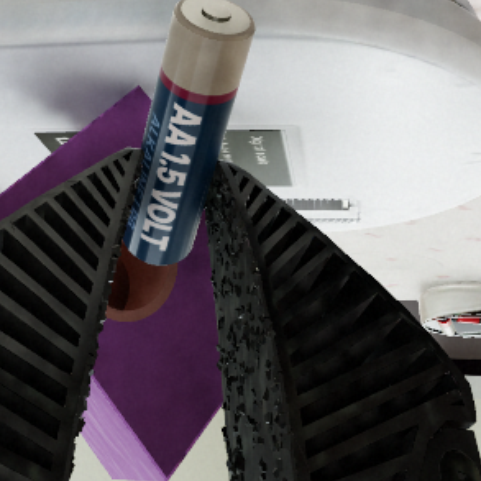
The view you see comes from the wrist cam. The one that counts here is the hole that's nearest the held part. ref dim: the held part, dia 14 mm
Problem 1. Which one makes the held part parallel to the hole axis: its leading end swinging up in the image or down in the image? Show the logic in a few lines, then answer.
Leading end at [157, 236]
50 mm back along its center line: [217, 10]
If it were straight, that would be at [271, 148]
The difference has a component of 149.2 px up in the image
At about 6.11 px/mm, that's 149.2 / 6.11 = 24.4 mm
Its back end leans asin(24.4 / 50) = 29° that way, so its leading end points down in the image
Answer: up
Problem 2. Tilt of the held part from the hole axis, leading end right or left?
right
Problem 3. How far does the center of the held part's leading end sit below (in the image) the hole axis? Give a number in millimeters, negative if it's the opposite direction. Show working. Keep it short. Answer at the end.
Leading end at [157, 236], hole at [128, 260]
Gap along the axis ≈ 20.0 mm
Pushed straight in, it lands at [127, 259]
Its miss has a component of 1.0 px up in the image
Scale that way ≈ 5.22 px/mm
Offset = 1.0 / 5.22 = 0.2 mm
Answer: -0.2
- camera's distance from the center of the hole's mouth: 16.0 cm
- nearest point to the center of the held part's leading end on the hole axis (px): [158, 237]
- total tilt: 30°
